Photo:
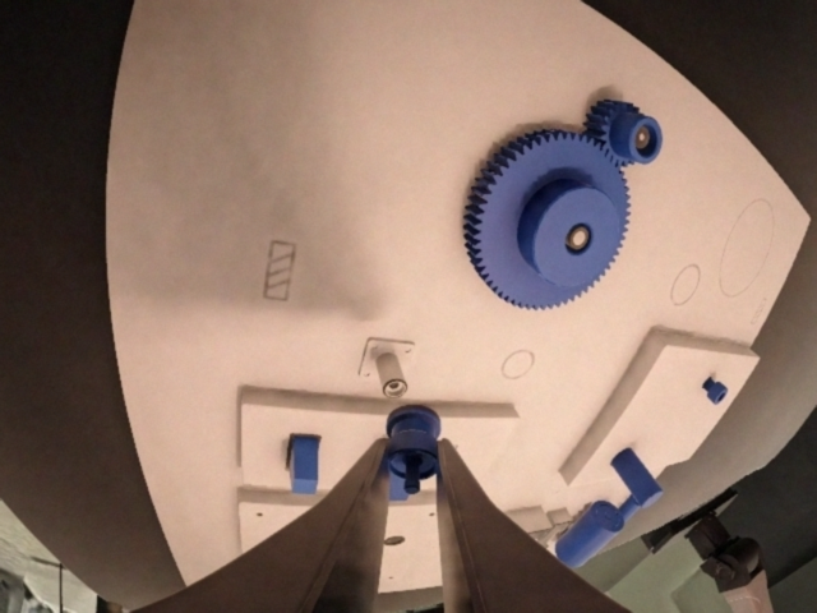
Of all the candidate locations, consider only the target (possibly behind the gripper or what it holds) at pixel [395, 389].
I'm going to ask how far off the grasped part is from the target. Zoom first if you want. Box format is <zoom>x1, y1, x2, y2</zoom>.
<zoom>320, 250, 590, 520</zoom>
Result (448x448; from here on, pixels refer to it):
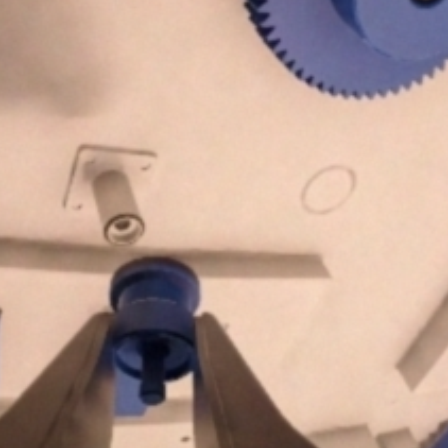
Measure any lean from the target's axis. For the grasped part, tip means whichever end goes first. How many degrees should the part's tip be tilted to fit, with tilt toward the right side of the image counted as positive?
-14°
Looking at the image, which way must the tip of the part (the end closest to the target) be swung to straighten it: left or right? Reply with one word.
left
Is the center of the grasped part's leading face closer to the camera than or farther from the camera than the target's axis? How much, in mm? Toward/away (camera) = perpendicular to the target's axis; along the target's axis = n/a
10 mm closer
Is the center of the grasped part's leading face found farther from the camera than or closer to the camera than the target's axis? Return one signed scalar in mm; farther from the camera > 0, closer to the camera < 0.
-10
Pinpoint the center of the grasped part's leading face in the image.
[155, 286]
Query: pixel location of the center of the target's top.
[124, 231]
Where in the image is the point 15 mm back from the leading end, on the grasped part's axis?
[153, 359]
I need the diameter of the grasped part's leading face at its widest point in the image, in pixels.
90
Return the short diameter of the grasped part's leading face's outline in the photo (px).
61
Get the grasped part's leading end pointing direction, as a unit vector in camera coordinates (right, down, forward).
[0.03, -0.49, 0.87]
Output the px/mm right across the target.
5.0
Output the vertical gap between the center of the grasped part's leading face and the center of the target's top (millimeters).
25
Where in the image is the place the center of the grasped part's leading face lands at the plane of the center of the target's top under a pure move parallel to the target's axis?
[124, 193]
